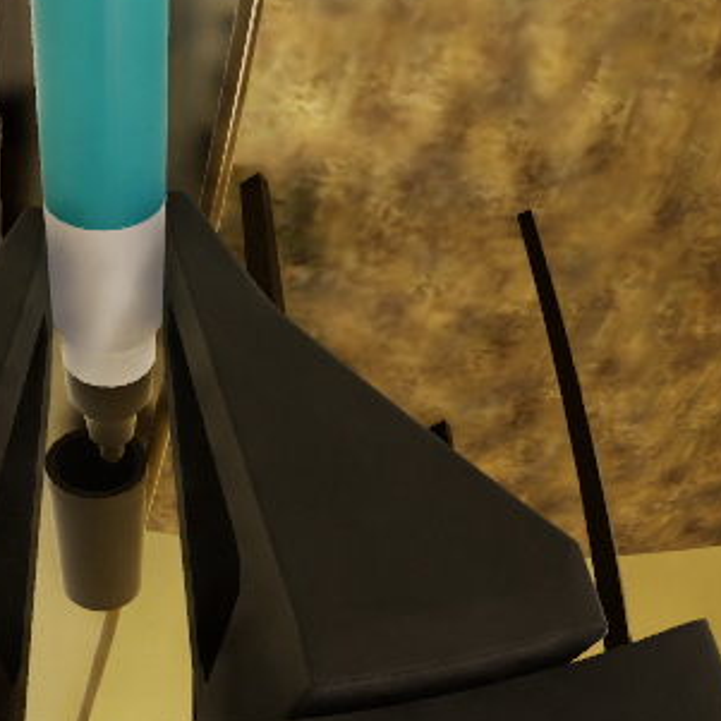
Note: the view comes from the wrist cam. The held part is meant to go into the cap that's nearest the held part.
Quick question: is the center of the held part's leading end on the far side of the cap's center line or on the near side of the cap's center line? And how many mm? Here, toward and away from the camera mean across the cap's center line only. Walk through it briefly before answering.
Leading end at (112, 459), cap at (96, 461)
Gap along the axis ≈ 2.8 mm
Pushed straight in, it lands at (112, 469)
Its miss has a component of 8.8 px to the near side
Scale that way ≈ 4.11 px/mm
Offset = 8.8 / 4.11 = 2.1 mm
Answer: Near side, 2.1 mm

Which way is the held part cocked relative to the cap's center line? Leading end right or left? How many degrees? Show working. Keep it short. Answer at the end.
Leading end at (112, 459)
50 mm back along its center line: (105, 233)
If it were straight, that would be at (106, 213)
The difference has a component of 1.8 px left
At about 7.43 px/mm, that's 1.8 / 7.43 = 0.2 mm
Its tail end leans asin(0.2 / 50) = 0° that way
Answer: 0°

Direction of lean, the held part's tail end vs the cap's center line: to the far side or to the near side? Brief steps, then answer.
If it were straight, the held part would be seen about 42° from end-on
It's seen about 37° from end-on
Its tail end leans 42 - 37 = 5° to the near side, so its leading end points to the far side
Answer: Near side

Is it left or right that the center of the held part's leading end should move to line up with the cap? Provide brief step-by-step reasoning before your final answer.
Leading end at (112, 459), cap at (96, 461)
Gap along the axis ≈ 2.8 mm
Pushed straight in, it lands at (112, 469)
Its miss has a component of 16.1 px right
Scale that way ≈ 5.88 px/mm
Offset = 16.1 / 5.88 = 2.7 mm
Answer: Left
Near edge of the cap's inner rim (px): (96, 491)
